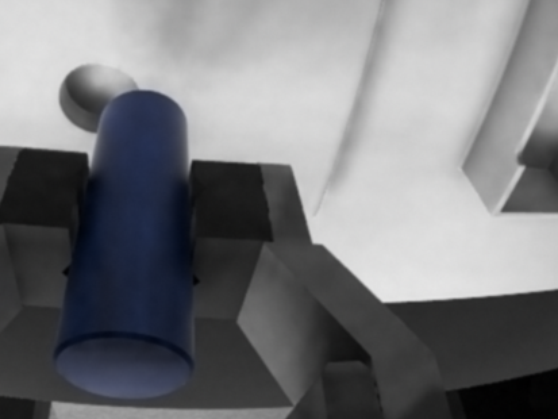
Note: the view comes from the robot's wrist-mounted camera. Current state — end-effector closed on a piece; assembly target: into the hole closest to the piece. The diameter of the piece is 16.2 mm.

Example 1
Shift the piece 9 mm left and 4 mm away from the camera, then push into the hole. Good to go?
Yes. It's already straight, so go ahead.
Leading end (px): (143, 126)
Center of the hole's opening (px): (99, 99)
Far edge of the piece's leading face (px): (137, 160)
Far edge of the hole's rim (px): (96, 133)
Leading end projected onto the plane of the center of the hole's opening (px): (146, 91)
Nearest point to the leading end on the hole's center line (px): (92, 135)
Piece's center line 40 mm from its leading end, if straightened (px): (131, 309)
